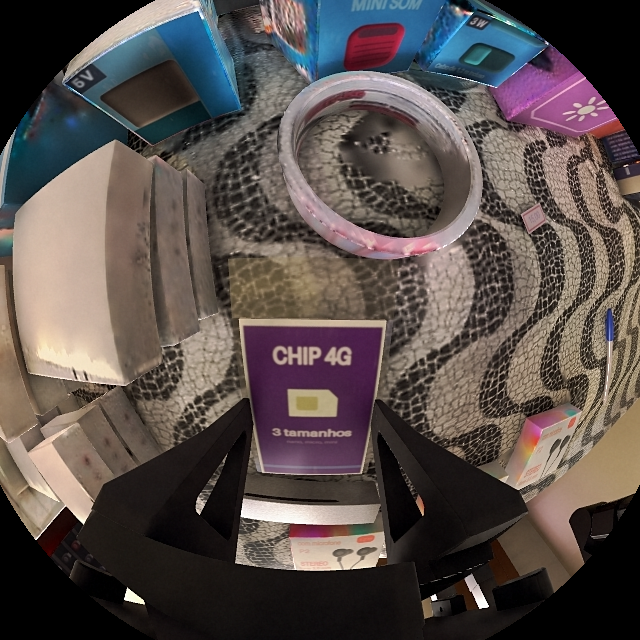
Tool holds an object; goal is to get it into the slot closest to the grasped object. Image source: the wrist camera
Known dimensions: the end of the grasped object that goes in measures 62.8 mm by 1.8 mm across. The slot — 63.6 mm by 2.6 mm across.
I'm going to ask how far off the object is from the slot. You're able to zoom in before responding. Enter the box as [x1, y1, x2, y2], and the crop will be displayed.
[110, 220, 450, 560]
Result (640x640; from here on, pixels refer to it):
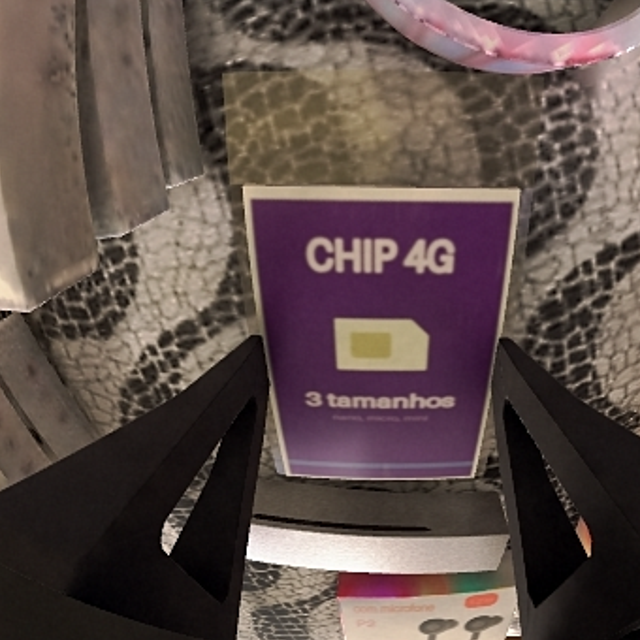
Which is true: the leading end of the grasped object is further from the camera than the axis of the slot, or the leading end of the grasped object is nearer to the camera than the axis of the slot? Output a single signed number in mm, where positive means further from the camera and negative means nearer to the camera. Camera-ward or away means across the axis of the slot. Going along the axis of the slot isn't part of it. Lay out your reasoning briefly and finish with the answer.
Leading end at [380, 477], slot at [340, 525]
Gap along the axis ≈ 30.2 mm
Pushed straight in, it lands at [375, 535]
Its miss has a component of 7.2 px nearer to the camera
Scale that way ≈ 2.13 px/mm
Offset = 7.2 / 2.13 = 3.4 mm
Answer: -3.4
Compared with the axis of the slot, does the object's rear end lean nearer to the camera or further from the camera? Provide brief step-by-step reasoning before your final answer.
If it were straight, the object would be seen about 45° from end-on
It's seen about 37° from end-on
Its rear end leans 45 - 37 = 8° nearer to the camera, so its leading end points further from the camera
Answer: nearer
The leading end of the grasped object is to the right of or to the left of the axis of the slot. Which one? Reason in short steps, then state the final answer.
Leading end at [380, 477], slot at [340, 525]
Gap along the axis ≈ 30.2 mm
Pushed straight in, it lands at [375, 535]
Its miss has a component of 35.4 px to the right
Scale that way ≈ 2.96 px/mm
Offset = 35.4 / 2.96 = 12.0 mm
Answer: right
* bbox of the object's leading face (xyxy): [282, 470, 478, 476]
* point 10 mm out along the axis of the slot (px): [340, 508]
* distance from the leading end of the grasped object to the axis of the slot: 12.4 mm
